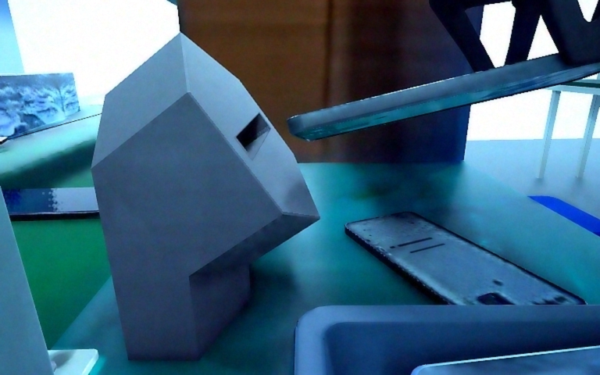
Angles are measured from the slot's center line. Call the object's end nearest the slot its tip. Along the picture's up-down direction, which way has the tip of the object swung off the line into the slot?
Upward
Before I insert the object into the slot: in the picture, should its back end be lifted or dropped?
Lifted
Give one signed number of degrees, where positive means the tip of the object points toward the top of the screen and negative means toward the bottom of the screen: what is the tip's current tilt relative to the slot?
22
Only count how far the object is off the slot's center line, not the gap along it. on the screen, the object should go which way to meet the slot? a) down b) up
b
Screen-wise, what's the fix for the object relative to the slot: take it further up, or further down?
Take it further up on the screen.
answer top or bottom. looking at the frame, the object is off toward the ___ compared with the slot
bottom
